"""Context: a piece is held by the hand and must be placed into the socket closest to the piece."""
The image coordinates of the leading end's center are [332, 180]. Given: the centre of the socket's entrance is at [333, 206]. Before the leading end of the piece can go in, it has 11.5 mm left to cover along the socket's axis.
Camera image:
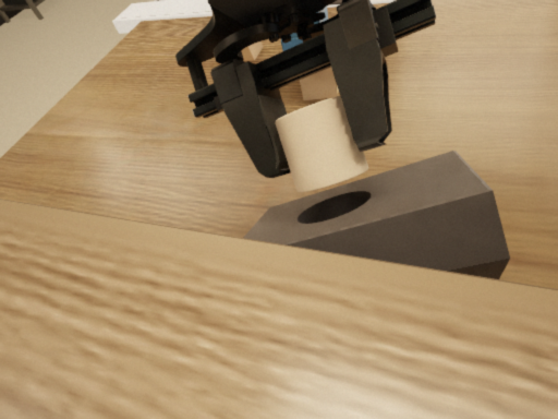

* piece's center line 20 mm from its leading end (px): [317, 133]
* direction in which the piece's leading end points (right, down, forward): [0.32, 0.93, 0.15]
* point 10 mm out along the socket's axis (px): [325, 185]
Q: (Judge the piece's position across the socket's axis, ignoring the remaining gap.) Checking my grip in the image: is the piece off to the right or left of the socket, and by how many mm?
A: Right, 3.4 mm
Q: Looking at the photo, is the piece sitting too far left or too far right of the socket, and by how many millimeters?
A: Too far right, 3.4 mm
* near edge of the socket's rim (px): [336, 217]
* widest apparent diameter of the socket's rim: 78 px
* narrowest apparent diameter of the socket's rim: 20 px
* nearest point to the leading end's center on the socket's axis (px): [324, 181]
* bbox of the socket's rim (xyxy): [297, 191, 370, 223]
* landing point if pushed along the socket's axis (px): [341, 205]
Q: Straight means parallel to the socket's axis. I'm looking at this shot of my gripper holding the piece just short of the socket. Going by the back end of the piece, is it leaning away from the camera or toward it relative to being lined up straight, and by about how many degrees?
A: Away from the camera, 4°
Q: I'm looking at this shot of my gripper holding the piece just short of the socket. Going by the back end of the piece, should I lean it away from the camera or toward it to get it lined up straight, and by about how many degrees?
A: Toward the camera, 4°
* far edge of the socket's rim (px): [330, 197]
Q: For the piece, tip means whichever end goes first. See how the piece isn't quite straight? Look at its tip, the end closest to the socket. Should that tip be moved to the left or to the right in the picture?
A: Right
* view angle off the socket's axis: 75°
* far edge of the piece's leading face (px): [330, 176]
